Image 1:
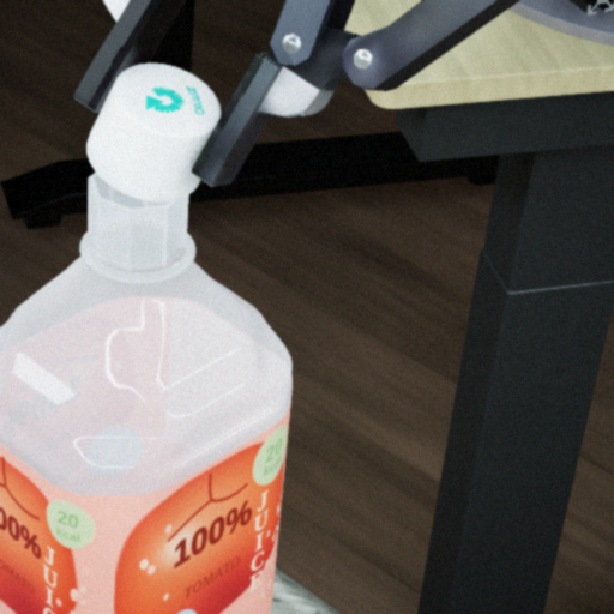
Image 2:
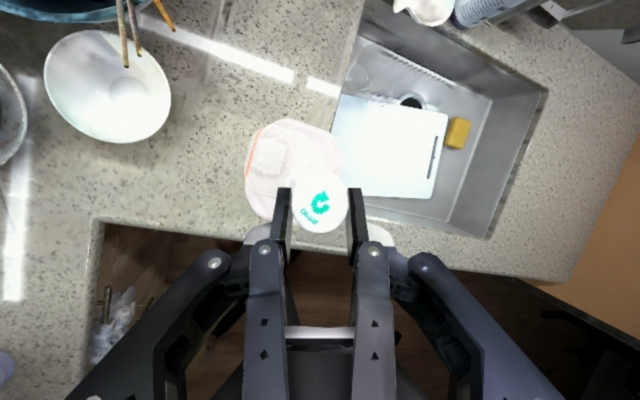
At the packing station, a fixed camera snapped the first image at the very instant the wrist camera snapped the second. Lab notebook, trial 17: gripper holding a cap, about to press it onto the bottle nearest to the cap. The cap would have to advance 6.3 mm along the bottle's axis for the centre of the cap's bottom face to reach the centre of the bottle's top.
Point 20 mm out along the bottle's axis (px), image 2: (327, 198)
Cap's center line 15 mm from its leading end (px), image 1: (159, 120)
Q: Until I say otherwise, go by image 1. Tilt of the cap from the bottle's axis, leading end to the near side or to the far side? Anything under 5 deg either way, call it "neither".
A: Far side
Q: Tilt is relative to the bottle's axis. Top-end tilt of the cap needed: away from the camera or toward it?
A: The top end needs tilting 9° away from the camera.
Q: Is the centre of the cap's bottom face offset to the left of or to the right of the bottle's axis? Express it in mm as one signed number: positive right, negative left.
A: 1
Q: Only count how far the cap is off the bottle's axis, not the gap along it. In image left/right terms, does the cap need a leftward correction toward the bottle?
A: Yes
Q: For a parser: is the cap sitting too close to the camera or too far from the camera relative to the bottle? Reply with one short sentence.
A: It is too far from the camera.
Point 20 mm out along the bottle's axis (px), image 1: (140, 121)
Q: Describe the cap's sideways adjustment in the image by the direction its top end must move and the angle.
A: Left, 14°
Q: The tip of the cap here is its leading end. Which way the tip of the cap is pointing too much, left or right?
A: It points too much to the left.
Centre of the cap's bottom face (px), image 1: (144, 160)
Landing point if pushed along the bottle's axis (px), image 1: (143, 179)
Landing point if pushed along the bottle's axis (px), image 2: (317, 194)
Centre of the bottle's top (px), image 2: (317, 190)
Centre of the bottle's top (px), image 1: (138, 184)
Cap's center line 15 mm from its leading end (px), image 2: (320, 203)
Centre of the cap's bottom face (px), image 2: (320, 197)
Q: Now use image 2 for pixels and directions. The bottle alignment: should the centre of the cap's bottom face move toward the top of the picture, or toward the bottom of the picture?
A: Up
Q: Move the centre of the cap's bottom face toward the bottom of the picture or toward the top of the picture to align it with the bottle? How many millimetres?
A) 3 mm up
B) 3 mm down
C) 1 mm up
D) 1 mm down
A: A
